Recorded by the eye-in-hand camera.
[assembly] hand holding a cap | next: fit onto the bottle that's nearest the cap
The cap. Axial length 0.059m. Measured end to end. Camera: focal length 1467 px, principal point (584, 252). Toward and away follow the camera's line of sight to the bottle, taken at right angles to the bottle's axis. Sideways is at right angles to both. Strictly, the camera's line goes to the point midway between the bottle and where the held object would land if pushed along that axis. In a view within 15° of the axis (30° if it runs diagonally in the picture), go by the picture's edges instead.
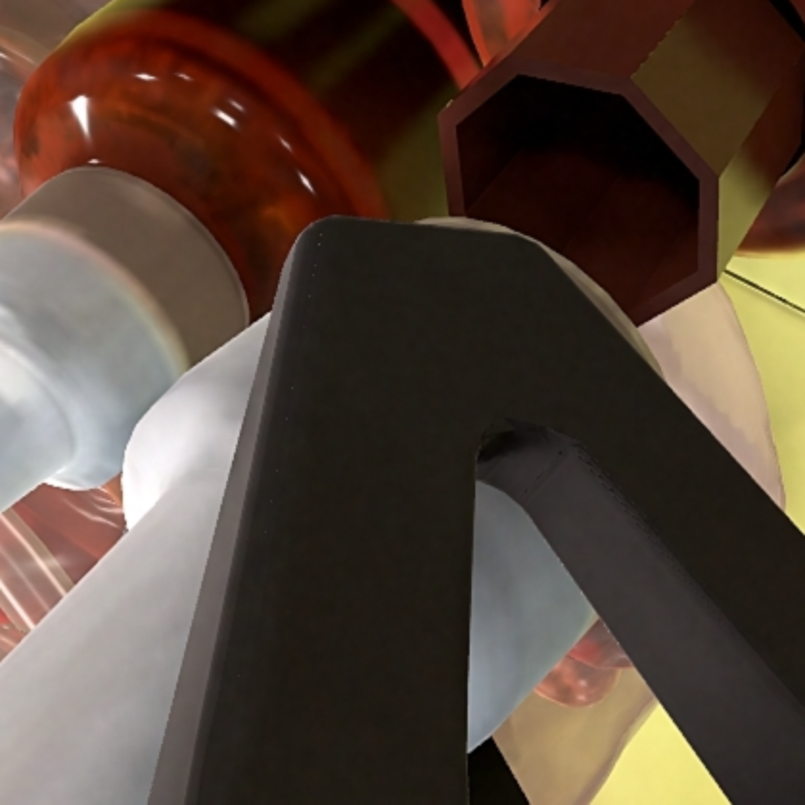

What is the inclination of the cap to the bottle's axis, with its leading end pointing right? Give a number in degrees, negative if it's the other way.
+10
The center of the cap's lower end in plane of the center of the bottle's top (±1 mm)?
No
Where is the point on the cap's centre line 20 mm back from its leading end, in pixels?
(306, 581)
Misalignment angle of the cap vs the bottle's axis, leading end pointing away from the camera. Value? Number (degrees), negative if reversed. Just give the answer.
+5
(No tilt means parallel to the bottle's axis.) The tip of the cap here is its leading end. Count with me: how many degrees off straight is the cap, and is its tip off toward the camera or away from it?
5 degrees, away from the camera.
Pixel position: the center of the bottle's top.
(575, 197)
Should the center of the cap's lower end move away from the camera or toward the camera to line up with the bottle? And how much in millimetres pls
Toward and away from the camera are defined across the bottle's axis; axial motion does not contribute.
Toward, 7 mm
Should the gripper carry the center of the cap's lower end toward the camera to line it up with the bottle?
Yes
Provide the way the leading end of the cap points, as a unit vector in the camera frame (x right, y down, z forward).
[0.51, -0.41, 0.76]
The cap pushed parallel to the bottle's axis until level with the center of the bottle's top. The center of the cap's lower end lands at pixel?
(583, 292)
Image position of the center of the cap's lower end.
(502, 406)
